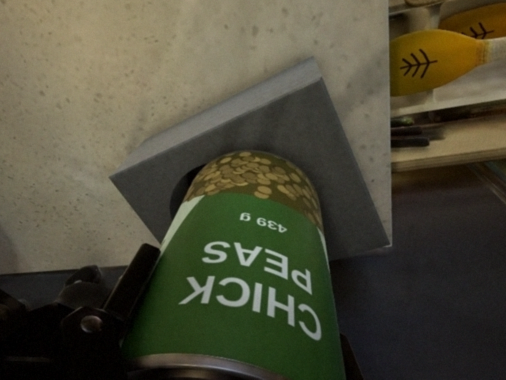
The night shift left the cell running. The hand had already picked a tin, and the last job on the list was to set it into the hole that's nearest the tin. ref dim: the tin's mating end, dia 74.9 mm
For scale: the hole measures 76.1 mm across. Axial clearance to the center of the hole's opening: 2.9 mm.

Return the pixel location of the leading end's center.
(252, 208)
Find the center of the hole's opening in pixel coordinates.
(231, 217)
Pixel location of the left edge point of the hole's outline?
(169, 204)
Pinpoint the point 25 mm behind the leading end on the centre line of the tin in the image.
(247, 237)
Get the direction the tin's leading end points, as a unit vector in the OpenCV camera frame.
[0.14, -0.48, 0.87]
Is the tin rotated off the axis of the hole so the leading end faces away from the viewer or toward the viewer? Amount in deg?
0 degrees
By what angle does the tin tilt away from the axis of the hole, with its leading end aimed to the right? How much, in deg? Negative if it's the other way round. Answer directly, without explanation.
0
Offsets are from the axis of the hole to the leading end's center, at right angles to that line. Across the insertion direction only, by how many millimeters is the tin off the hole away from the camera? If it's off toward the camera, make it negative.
-11.9 mm
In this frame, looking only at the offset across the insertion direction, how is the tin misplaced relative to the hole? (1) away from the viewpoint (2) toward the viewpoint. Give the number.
2
